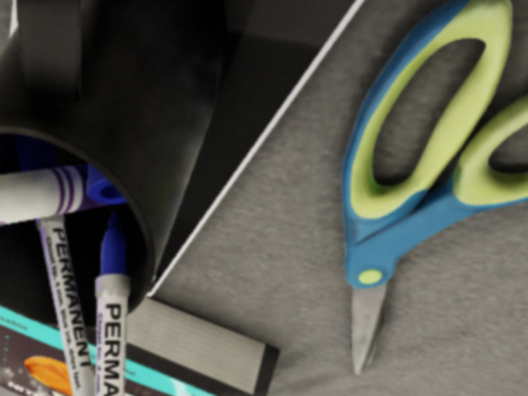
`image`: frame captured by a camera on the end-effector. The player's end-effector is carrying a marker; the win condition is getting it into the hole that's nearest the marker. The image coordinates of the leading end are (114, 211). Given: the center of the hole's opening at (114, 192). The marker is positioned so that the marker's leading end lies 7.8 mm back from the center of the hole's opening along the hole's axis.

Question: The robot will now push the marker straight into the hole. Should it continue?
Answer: No. Move the marker 3.2 mm away from the viewer. Then push it straight in.
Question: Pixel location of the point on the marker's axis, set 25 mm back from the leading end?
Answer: (112, 285)
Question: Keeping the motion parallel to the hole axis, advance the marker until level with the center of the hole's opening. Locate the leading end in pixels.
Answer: (115, 187)
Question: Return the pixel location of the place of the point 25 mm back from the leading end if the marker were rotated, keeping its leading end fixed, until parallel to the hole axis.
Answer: (111, 285)
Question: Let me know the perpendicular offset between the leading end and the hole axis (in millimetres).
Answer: 3.2
